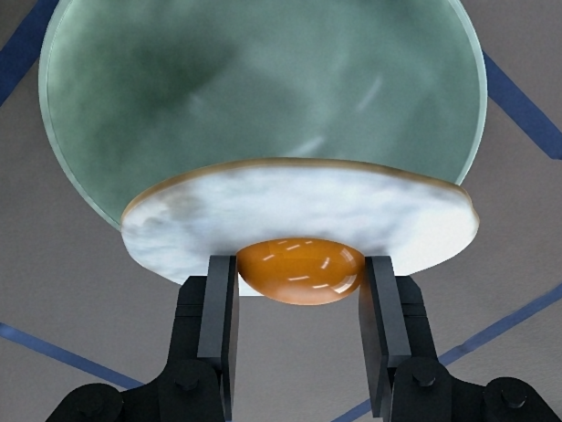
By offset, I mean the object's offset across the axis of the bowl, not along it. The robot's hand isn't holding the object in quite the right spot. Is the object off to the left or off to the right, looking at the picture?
It's off to the right.

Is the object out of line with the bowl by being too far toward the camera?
No

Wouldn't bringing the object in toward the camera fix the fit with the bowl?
Yes

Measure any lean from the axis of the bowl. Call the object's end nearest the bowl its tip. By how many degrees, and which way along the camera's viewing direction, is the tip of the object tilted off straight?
27° toward the camera
